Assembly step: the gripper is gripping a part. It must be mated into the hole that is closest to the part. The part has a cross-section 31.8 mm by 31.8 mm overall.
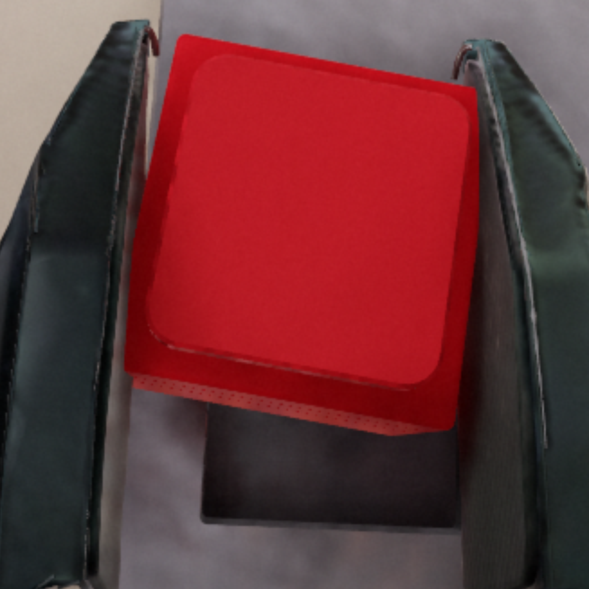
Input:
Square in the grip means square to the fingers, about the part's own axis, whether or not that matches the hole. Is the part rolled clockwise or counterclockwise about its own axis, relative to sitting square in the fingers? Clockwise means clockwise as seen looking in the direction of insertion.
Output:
Clockwise

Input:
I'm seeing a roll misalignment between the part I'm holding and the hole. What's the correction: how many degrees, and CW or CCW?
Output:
7° CCW

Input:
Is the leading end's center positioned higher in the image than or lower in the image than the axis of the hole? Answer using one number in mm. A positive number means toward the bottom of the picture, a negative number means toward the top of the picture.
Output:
-11.6

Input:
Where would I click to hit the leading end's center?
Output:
[286, 272]

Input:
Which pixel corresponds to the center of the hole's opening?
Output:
[348, 377]

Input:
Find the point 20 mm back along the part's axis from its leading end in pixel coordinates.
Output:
[297, 249]

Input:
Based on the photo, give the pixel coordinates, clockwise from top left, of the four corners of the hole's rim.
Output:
[218, 228], [486, 242], [487, 536], [198, 523]

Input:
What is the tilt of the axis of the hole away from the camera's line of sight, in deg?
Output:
6

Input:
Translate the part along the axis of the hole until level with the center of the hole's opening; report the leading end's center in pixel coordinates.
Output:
[284, 277]

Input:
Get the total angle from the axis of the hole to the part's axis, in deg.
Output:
1
